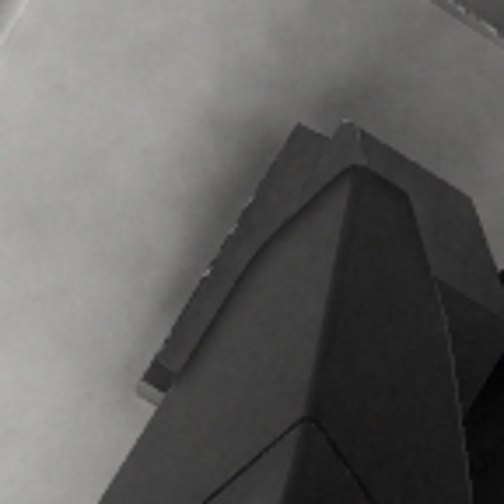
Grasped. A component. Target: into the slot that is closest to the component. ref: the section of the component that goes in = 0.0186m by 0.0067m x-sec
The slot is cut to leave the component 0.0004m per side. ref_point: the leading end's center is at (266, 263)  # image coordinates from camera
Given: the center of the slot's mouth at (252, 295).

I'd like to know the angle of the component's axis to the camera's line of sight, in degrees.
25
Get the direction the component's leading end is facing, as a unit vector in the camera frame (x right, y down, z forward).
[-0.30, -0.10, 0.95]
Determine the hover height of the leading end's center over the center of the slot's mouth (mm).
2.7
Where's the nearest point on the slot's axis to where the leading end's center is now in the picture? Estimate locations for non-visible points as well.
(266, 304)
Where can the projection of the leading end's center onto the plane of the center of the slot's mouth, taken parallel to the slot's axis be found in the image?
(252, 254)
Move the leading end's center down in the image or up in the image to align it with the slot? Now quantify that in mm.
2.9 mm down
